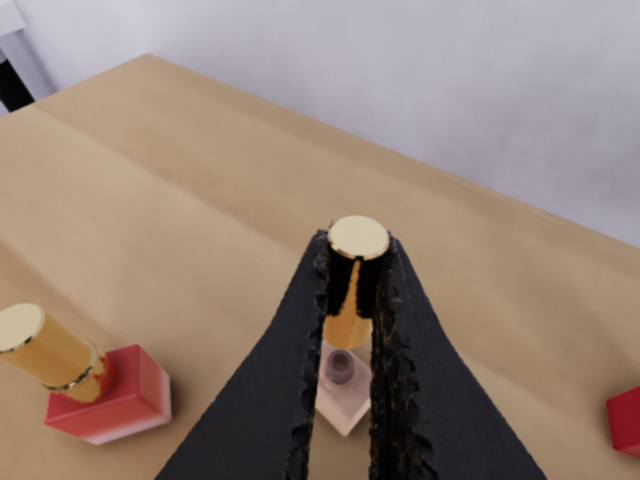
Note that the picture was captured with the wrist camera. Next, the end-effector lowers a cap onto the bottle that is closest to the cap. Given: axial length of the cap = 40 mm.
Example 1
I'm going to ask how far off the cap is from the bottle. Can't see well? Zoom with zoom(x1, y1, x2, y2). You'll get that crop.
zoom(250, 230, 430, 410)
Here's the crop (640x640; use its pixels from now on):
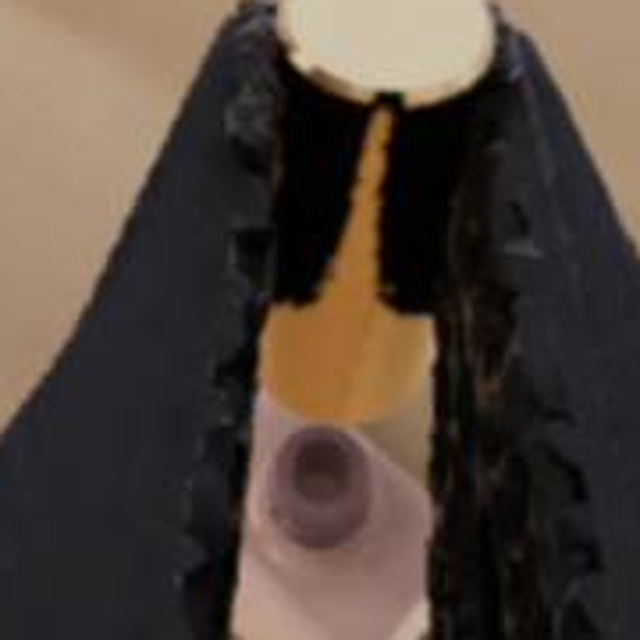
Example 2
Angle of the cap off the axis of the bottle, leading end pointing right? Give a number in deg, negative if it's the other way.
0
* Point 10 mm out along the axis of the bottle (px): (327,434)
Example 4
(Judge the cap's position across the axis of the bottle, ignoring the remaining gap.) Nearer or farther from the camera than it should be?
farther
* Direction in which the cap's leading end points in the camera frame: [-0.03, 0.70, 0.71]
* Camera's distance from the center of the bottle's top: 13.9 cm
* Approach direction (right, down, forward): [-0.01, 0.63, 0.77]
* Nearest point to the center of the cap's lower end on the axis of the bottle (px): (339,348)
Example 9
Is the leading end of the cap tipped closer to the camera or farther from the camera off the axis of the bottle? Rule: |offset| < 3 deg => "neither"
Closer
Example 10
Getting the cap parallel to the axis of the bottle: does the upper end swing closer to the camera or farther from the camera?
Closer
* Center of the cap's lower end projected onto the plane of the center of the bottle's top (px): (321,463)
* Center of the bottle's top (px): (321,471)
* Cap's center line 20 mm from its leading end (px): (359,199)
